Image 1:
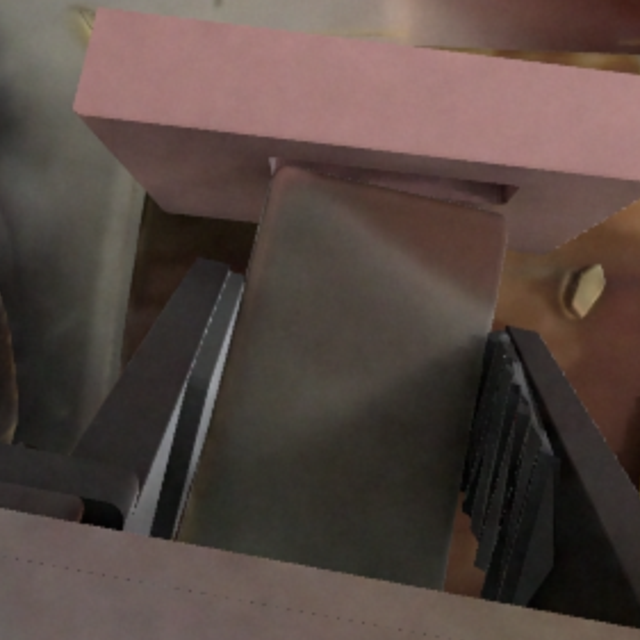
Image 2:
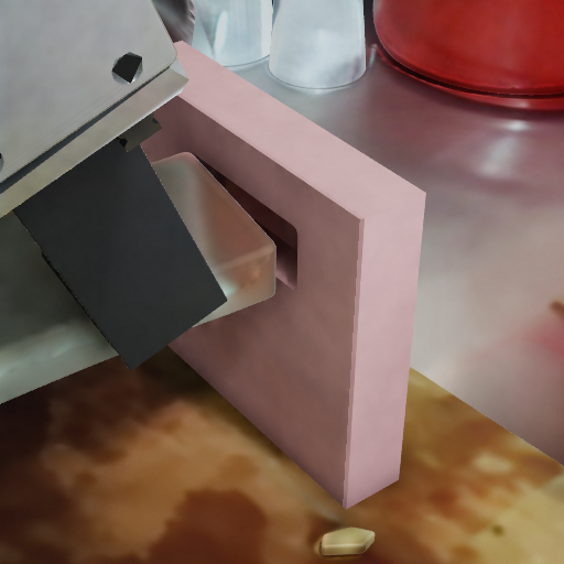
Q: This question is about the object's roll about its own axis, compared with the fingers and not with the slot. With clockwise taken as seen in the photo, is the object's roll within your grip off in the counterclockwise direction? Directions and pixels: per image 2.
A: No
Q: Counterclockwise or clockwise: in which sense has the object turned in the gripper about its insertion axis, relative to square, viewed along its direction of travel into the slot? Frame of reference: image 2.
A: Clockwise
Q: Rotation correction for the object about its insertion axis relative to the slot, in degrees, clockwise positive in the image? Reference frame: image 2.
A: -7
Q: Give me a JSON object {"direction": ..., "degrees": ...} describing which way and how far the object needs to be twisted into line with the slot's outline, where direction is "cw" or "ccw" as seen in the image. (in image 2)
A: {"direction": "ccw", "degrees": 7}
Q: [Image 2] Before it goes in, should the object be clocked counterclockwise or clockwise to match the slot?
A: counterclockwise
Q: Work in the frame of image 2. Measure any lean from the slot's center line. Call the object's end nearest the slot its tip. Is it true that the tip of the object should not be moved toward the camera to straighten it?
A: Yes
